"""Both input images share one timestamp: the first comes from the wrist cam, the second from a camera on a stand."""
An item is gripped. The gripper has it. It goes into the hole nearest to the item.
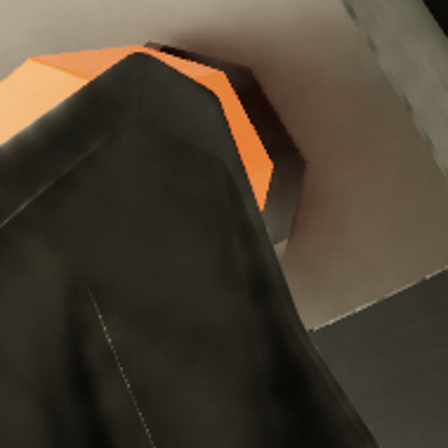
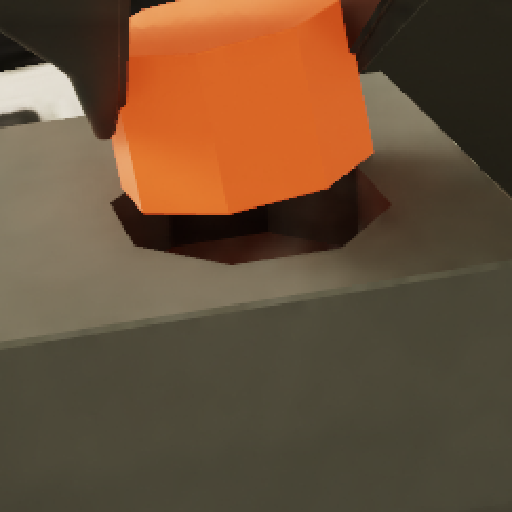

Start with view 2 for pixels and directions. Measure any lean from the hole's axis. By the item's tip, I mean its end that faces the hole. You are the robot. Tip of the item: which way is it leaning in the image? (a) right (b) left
a
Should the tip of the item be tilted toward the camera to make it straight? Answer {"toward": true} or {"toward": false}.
{"toward": false}
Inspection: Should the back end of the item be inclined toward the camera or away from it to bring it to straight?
The back end should be inclined 6° toward the camera.
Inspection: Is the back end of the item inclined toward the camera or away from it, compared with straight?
The back end is inclined 6° away from the camera.
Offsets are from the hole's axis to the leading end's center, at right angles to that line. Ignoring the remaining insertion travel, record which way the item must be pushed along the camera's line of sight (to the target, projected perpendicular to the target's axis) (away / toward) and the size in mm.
Toward, 1.5 mm
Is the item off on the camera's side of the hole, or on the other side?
the other side
